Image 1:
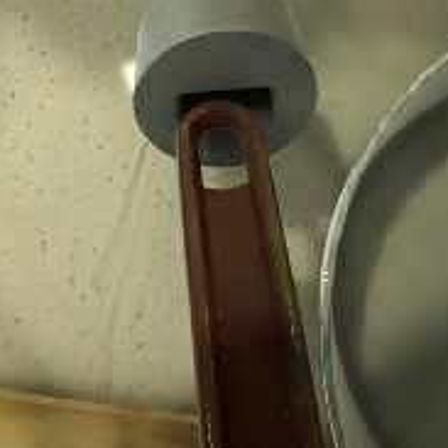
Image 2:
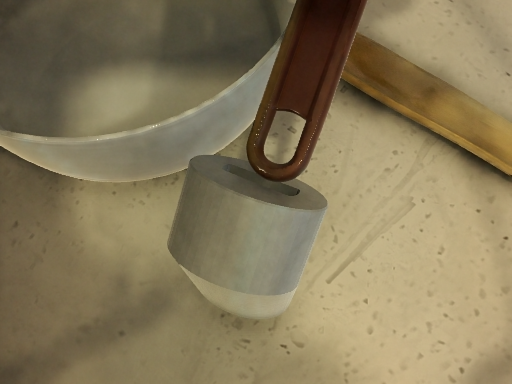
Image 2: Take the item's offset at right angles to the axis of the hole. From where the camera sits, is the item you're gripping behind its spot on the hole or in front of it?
In front

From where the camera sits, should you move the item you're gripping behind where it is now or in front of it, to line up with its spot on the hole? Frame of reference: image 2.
Behind

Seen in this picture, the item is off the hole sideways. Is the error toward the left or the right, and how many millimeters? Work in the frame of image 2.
Toward the right, 2.3 mm

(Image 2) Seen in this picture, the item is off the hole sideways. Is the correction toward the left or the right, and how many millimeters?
Toward the left, 2.3 mm

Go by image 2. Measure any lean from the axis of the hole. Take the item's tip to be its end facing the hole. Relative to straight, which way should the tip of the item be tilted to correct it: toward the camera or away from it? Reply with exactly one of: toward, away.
away

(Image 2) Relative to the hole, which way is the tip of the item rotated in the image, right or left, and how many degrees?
Left, 2 degrees
